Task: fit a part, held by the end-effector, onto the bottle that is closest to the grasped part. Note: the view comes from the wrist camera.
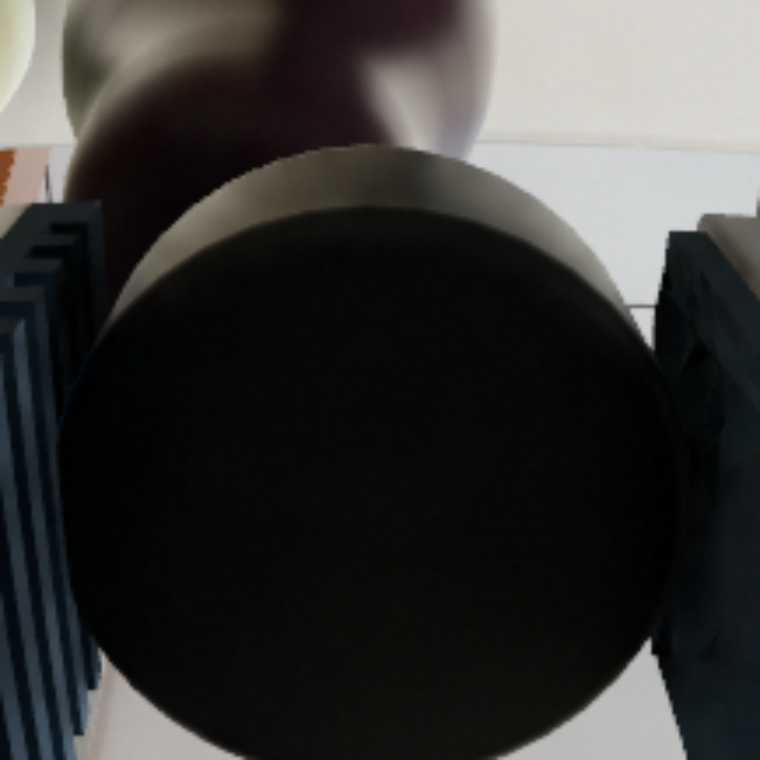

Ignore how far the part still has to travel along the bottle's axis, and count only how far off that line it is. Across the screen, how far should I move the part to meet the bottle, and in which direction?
9.8 mm to the left
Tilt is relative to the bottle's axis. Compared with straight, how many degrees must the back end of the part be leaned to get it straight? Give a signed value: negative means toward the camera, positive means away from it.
+8°
